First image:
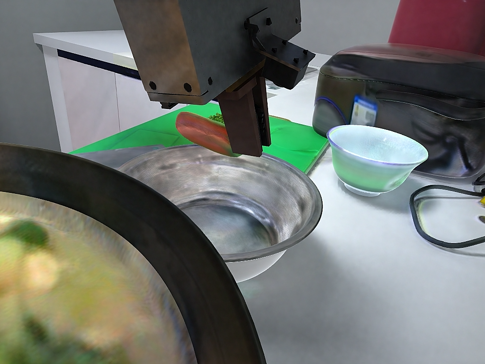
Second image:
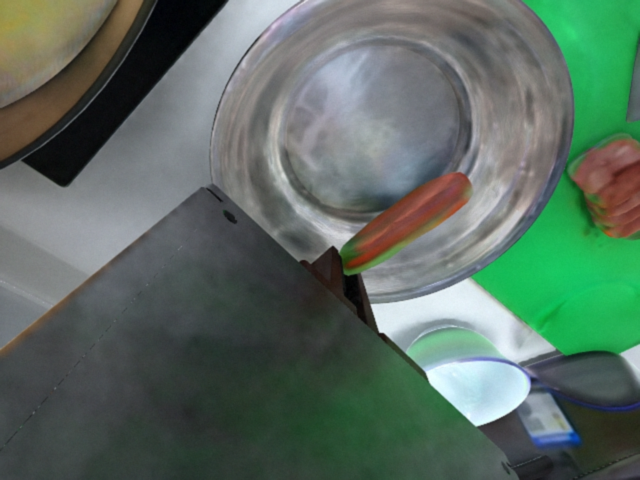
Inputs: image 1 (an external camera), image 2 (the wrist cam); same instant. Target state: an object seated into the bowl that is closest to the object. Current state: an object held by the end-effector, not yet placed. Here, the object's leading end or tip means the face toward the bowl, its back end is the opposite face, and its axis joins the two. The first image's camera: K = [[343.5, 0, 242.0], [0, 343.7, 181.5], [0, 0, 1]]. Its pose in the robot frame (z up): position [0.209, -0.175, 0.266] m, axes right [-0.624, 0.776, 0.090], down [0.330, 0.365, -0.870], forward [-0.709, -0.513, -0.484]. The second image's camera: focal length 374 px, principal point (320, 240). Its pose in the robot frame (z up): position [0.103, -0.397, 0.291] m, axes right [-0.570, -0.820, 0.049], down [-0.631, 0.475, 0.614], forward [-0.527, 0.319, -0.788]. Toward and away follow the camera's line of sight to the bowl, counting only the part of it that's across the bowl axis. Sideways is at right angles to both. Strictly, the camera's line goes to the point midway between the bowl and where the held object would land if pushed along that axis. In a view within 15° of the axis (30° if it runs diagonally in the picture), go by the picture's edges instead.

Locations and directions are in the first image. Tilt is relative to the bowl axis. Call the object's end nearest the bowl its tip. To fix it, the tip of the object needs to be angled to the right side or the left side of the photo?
It needs to be angled to the right side.

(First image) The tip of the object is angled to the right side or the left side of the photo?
It is angled to the left side.

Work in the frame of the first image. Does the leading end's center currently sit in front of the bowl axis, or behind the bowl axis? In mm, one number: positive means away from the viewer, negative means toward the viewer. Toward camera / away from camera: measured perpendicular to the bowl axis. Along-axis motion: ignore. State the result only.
-12.0

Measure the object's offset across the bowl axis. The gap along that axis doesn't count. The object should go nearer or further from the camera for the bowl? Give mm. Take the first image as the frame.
Further, 12.0 mm.

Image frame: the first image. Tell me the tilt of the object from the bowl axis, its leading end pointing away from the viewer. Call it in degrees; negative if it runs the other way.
1.1
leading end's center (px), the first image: (207, 148)
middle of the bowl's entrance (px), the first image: (214, 187)
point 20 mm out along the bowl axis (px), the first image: (215, 169)
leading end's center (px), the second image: (389, 209)
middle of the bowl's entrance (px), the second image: (388, 181)
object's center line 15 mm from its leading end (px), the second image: (394, 229)
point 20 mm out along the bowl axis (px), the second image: (394, 198)
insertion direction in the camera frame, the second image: [-0.05, -0.61, 0.79]
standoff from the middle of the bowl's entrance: 47.7 mm
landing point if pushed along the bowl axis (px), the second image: (374, 165)
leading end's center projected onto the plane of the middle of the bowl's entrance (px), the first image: (206, 193)
